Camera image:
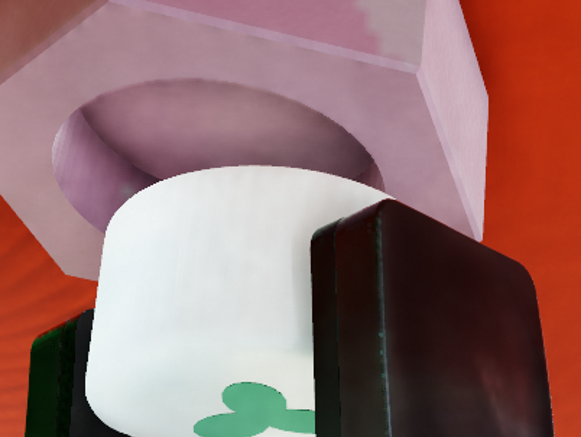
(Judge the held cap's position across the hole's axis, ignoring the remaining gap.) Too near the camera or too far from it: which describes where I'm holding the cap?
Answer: Too near the camera.

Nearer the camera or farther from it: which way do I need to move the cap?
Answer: Farther from it.

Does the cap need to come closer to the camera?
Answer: No.

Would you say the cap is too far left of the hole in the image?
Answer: No

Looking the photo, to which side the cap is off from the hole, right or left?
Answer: Right

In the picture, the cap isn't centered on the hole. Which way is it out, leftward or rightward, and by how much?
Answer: Rightward, 6.1 mm

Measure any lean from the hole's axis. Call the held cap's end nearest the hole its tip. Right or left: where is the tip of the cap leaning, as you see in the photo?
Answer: left

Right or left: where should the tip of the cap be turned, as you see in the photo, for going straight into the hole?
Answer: right

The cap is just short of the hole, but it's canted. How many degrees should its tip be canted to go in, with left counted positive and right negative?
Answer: -4°

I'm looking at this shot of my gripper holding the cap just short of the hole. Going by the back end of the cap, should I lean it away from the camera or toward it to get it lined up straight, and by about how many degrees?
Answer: Toward the camera, 4°
